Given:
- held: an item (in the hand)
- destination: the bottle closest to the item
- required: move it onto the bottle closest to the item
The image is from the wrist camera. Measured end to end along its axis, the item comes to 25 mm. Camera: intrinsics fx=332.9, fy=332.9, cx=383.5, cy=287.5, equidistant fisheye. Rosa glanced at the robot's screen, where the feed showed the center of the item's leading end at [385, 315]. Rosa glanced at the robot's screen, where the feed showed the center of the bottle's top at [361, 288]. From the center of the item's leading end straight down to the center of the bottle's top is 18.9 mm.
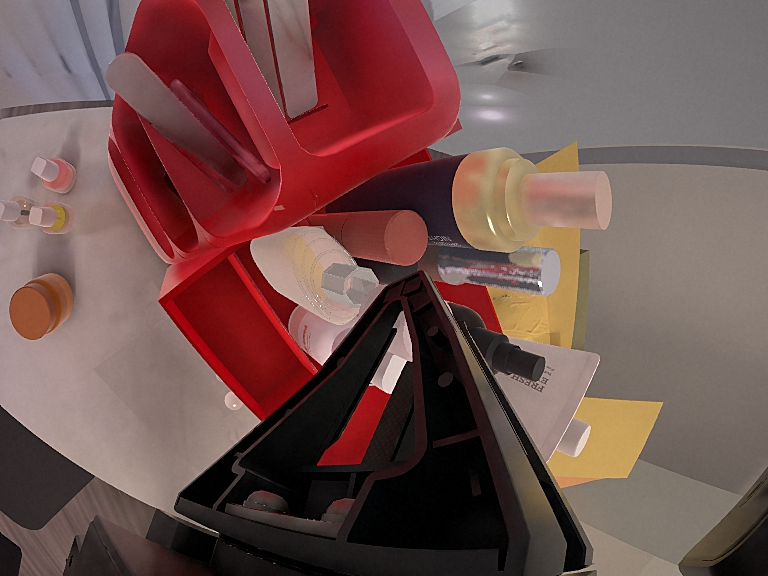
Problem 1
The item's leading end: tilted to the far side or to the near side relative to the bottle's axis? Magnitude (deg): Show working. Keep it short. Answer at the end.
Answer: If it were straight, the item would be seen about 38° from end-on
It's seen about 36° from end-on
Its tail end leans 38 - 36 = 2° to the near side, so its leading end points to the far side
Answer: 2° to the far side
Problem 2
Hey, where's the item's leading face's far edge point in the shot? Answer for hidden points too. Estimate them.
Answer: [408, 322]
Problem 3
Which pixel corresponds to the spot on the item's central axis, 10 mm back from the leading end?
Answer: [402, 320]
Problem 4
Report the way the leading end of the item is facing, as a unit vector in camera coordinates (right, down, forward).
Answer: [-0.55, -0.11, 0.83]
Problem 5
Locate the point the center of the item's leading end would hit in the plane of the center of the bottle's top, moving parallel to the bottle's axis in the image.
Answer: [356, 304]
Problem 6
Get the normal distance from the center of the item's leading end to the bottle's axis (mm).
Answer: 6.5
